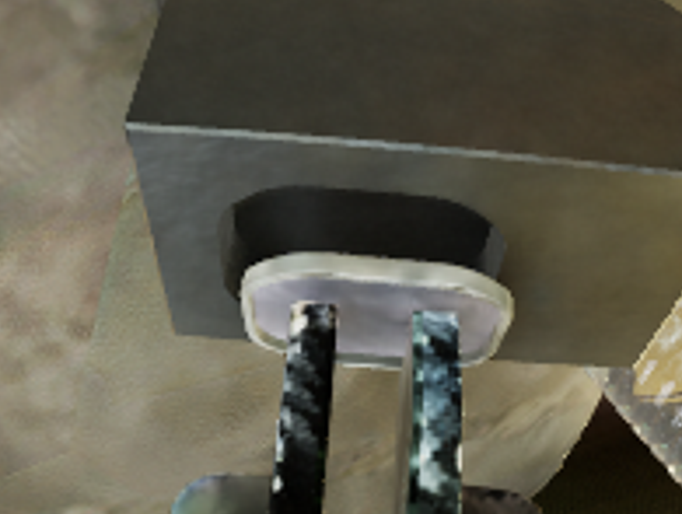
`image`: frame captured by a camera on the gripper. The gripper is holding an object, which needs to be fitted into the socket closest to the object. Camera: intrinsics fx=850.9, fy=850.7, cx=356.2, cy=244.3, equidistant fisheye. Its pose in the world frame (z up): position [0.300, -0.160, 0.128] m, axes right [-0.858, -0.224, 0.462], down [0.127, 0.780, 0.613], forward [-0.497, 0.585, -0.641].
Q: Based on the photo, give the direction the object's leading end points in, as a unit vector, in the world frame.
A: [-0.41, -0.42, -0.81]

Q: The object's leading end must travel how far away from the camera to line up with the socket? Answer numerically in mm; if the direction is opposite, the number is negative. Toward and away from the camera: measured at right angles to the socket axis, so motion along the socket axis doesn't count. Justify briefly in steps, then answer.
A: Leading end at (375, 308), socket at (358, 268)
Gap along the axis ≈ 3.2 mm
Pushed straight in, it lands at (376, 290)
Its miss has a component of 21.0 px further from the camera
Scale that way ≈ 3.6 px/mm
Offset = 21.0 / 3.6 = 5.8 mm
So: -5.8

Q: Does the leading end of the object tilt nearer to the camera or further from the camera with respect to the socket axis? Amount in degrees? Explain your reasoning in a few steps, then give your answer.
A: Leading end at (375, 308)
10 mm back along its center line: (370, 368)
If it were straight, that would be at (371, 365)
The difference has a component of 4.1 px further from the camera
At about 3.11 px/mm, that's 4.1 / 3.11 = 1.3 mm
Its tail end leans asin(1.3 / 10) = 7° that way, so its leading end points nearer to the camera
So: nearer, 7°

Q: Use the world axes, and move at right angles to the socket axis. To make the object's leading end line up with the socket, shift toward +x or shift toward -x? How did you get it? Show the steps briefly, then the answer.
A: Move to the right ≈ -2.9 mm, along [-0.84, -0.18, 0.51]
Move further from the camera ≈ -5.8 mm, along [-0.31, 0.94, -0.17]
x: -2.9 × -0.84 + -5.8 × -0.31 = 4.2 mm
So: +x

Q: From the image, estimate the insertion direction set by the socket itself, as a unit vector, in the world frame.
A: [-0.45, -0.30, -0.84]

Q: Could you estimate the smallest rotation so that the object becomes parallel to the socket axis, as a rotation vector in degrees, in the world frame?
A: [7, 1, -4]

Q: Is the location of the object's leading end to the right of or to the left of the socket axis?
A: right

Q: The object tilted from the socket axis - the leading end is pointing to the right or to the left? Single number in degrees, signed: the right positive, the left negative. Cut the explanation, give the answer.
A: 1

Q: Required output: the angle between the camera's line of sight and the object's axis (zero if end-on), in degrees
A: 66°

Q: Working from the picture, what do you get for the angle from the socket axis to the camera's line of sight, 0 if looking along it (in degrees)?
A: 56°
